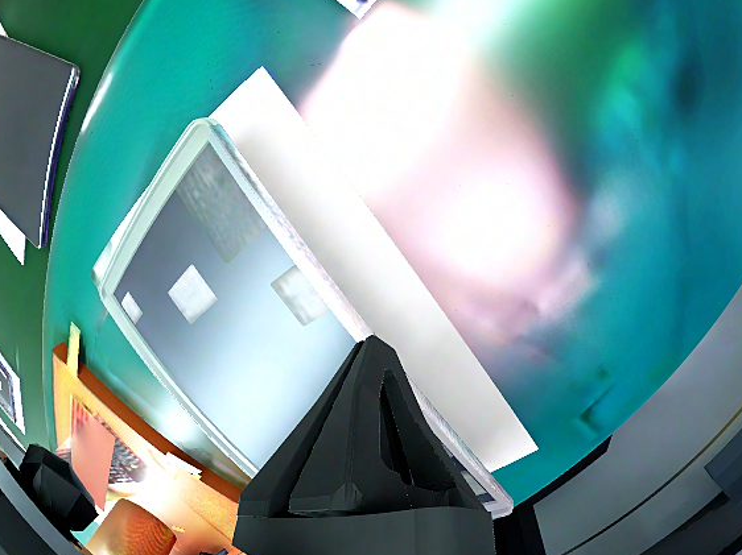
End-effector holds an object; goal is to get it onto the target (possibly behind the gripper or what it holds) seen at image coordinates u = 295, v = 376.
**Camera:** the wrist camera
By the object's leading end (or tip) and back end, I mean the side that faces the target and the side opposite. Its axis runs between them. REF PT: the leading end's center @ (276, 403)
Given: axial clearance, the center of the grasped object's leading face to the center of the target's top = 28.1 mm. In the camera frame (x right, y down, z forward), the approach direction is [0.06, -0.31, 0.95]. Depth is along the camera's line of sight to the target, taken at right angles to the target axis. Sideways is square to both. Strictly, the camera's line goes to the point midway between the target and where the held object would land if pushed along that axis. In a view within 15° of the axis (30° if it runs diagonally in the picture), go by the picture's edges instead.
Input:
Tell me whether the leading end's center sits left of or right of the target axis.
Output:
left

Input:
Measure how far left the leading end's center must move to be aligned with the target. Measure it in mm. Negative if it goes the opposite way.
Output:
-3.2
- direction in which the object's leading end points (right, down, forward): [0.26, -0.38, 0.89]
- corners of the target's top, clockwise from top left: (262, 65), (539, 449), (332, 526), (87, 272)
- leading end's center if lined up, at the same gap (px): (281, 405)
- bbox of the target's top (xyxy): [87, 65, 539, 526]
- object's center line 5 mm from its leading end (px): (272, 409)

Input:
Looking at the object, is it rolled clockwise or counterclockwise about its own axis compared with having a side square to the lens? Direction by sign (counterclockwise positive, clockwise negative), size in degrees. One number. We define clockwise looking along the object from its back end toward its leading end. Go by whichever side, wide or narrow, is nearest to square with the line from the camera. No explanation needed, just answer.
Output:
-19

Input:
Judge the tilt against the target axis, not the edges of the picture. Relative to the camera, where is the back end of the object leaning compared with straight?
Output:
Away from the camera
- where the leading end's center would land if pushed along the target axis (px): (290, 375)
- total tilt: 13°
